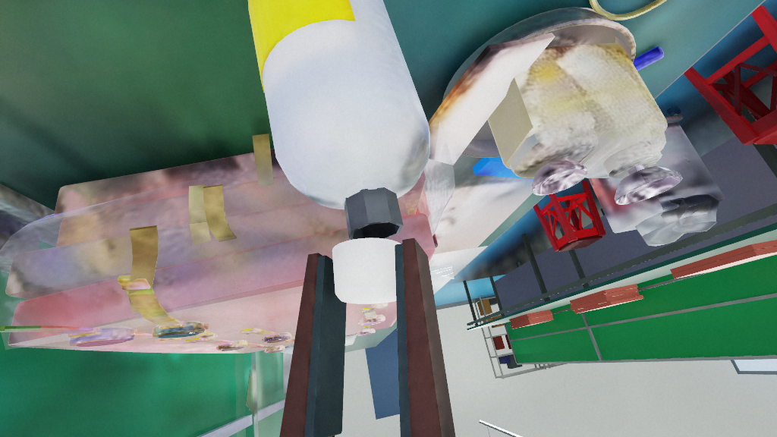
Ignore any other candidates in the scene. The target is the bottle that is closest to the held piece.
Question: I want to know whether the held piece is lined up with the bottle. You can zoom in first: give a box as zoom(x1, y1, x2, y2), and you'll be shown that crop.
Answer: zoom(320, 210, 480, 370)
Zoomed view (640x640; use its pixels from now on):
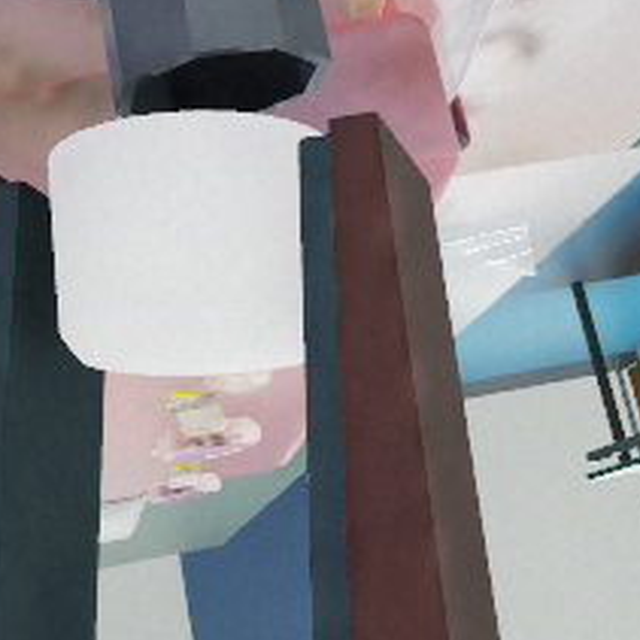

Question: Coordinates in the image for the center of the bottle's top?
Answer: [222, 89]

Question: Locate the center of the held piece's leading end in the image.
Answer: [191, 159]

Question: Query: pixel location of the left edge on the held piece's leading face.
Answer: [49, 168]

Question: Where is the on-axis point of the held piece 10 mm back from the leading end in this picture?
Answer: [195, 259]

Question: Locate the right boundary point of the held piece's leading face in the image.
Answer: [334, 151]

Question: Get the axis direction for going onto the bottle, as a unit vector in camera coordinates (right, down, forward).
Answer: [-0.19, -0.91, 0.38]

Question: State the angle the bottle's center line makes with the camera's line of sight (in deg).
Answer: 69.8

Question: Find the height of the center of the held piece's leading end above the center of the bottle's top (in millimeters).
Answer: 8.5

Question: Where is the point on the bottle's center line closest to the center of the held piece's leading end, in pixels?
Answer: [236, 166]

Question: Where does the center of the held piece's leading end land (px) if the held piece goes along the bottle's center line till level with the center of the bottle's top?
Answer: [178, 80]

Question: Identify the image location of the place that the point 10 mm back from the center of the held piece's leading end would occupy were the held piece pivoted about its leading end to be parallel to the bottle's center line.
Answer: [209, 258]

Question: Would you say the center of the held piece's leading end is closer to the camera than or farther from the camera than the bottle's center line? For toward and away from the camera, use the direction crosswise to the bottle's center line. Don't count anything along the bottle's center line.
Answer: Closer

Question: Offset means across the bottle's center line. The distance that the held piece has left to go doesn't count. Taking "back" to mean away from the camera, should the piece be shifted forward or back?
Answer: back

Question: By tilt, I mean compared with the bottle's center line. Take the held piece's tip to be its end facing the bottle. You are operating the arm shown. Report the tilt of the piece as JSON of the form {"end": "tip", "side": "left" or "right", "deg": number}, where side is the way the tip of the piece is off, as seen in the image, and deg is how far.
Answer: {"end": "tip", "side": "right", "deg": 7.7}

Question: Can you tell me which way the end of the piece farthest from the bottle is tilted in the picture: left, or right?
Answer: Left

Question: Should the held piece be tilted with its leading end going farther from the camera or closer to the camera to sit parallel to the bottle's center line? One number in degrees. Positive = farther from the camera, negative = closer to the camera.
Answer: -0.7
